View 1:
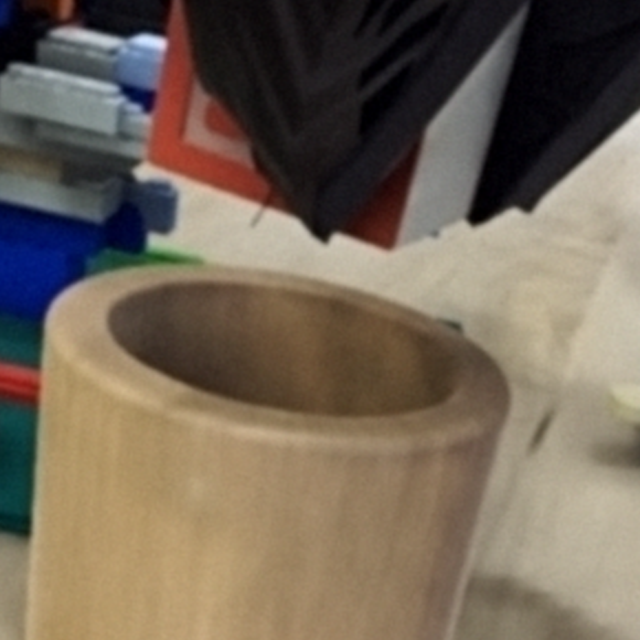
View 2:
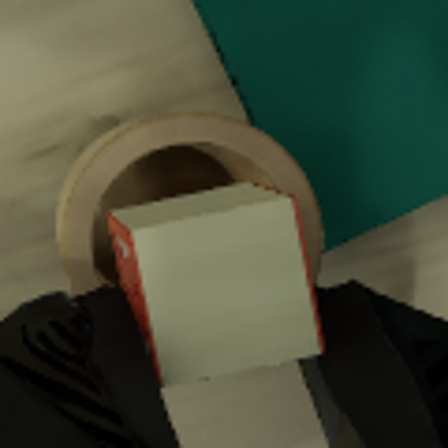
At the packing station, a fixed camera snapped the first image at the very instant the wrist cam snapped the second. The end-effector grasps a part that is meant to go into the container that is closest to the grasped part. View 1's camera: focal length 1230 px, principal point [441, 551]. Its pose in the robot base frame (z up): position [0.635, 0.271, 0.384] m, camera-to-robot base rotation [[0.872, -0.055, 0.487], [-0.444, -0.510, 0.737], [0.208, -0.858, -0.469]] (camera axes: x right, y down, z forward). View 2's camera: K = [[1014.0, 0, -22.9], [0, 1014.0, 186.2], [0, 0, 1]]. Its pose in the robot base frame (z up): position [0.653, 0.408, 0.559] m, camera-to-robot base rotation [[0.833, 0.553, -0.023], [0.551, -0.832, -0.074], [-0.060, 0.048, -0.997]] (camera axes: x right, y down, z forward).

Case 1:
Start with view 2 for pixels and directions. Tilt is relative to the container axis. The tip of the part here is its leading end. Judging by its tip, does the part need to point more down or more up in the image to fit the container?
down
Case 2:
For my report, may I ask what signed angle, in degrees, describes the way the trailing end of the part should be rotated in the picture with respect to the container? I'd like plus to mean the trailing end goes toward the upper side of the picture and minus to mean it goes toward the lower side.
+3°
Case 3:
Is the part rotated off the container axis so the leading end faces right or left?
Left
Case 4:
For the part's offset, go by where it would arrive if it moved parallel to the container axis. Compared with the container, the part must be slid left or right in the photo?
Right
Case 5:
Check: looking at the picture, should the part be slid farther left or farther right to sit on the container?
Farther right
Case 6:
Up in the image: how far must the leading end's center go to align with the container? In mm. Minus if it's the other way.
2.7
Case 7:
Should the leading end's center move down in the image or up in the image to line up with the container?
Up
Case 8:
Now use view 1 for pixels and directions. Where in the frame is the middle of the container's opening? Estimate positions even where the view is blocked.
[288, 339]
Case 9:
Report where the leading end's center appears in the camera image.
[319, 193]
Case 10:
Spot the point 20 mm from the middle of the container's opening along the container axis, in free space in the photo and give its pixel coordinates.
[314, 181]
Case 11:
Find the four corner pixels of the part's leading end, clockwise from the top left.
[144, 163], [260, 145], [467, 219], [391, 253]
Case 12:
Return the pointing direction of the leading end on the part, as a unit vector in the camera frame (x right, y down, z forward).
[-0.28, 0.86, 0.43]
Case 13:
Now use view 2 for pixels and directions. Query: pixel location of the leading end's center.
[192, 265]
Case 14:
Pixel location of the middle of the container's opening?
[191, 242]
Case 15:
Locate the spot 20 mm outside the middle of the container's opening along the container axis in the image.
[206, 252]
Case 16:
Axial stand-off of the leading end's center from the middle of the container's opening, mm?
19.6 mm
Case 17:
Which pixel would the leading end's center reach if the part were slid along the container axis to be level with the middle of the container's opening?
[179, 254]
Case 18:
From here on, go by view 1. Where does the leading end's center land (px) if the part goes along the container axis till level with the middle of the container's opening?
[293, 351]
